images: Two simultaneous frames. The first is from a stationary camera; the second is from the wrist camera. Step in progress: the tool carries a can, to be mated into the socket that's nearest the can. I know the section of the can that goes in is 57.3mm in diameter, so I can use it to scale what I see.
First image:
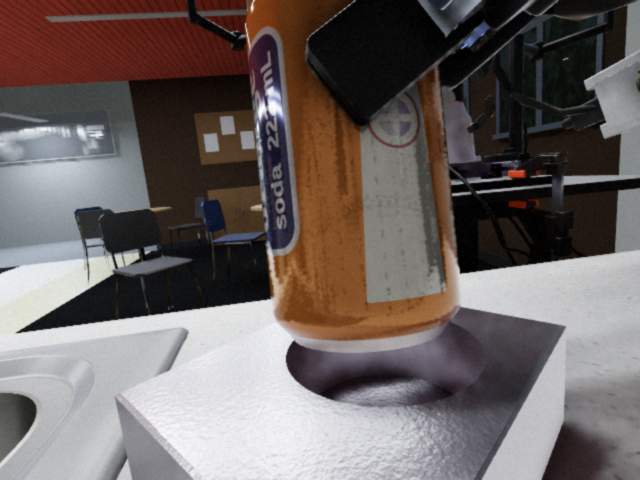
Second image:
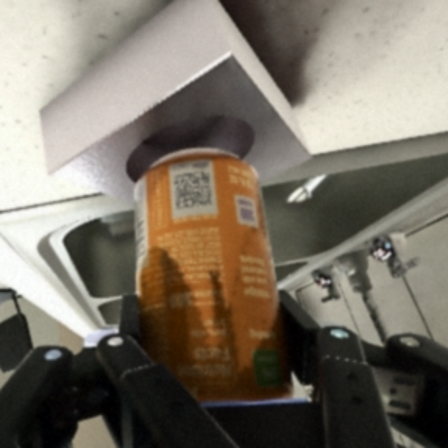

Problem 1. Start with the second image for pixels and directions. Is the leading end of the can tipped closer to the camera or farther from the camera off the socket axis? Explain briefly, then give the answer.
If it were straight, the can would be seen about 64° from end-on
It's seen about 61° from end-on
Its rear end leans 64 - 61 = 3° closer to the camera, so its leading end points farther from the camera
So: Farther

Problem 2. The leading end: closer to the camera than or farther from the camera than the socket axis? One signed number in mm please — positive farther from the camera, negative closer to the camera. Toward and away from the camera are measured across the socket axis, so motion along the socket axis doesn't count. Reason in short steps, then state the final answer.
The second image: leading end at x=194, y=174, socket at x=190, y=157
The first image: leading end at x=367, y=330, socket at x=381, y=346
Let g be the gap along the axis, d the offset away from the second image's camera, and s the offset to the right in the second image
s ≈ -0.1 mm
In the second image it looks 8.1 mm out along the axis: 0.88 g + 0.48 d = 8.1
In the first image it looks -3.9 mm across the axis (right is positive): -0.85 d + 0.53 s = -3.9
Solving: g = 6.7 mm, d = 4.5 mm
So: 4.5
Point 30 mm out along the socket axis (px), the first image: x=374, y=255
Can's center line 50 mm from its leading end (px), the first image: x=350, y=171
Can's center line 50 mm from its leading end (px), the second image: x=204, y=278
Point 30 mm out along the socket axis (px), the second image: x=206, y=215
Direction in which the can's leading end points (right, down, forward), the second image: [-0.03, -0.93, 0.37]
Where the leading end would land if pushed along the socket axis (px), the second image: x=190, y=162
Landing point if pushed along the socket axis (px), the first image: x=368, y=350

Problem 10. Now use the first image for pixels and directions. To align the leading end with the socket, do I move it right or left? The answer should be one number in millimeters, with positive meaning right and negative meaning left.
3.9
